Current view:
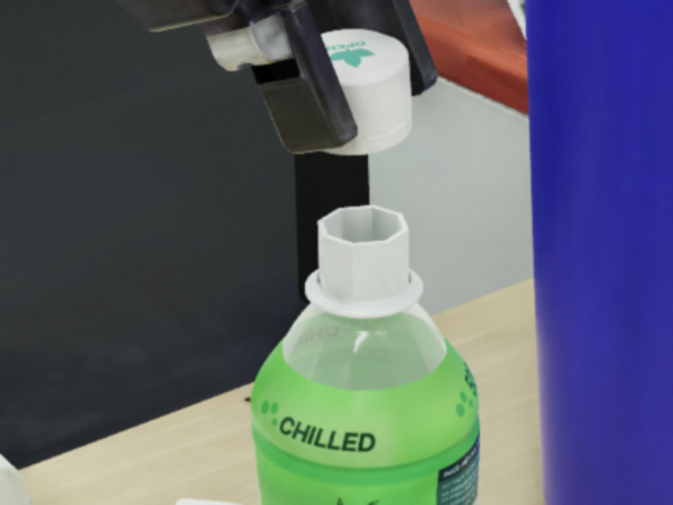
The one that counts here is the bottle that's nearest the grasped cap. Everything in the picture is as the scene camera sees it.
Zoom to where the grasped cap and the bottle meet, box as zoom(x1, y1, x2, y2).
zoom(180, 0, 510, 330)
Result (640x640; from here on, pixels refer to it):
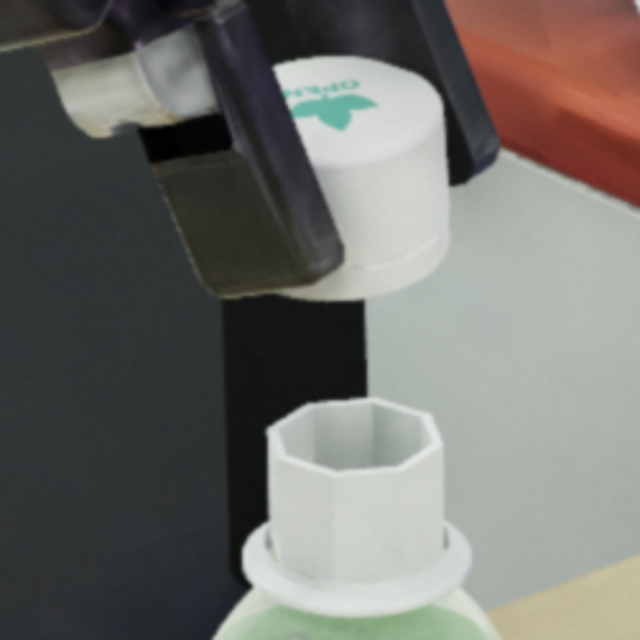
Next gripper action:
Swing the grasped cap's top 7° to the far side, pivoting on its lower end. Move the grasped cap 2.0 mm right and 5.7 mm to the far side. Then push it straight on.
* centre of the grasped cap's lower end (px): (337, 244)
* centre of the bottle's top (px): (354, 436)
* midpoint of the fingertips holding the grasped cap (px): (359, 232)
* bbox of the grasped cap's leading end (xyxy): [225, 189, 449, 302]
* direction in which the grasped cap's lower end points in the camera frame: [0.04, 0.83, 0.56]
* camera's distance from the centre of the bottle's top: 51.2 cm
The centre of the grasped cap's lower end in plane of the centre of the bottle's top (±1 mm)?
no
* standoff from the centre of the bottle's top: 31.4 mm
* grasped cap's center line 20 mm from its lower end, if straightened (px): (335, 103)
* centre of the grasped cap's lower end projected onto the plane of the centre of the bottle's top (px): (340, 455)
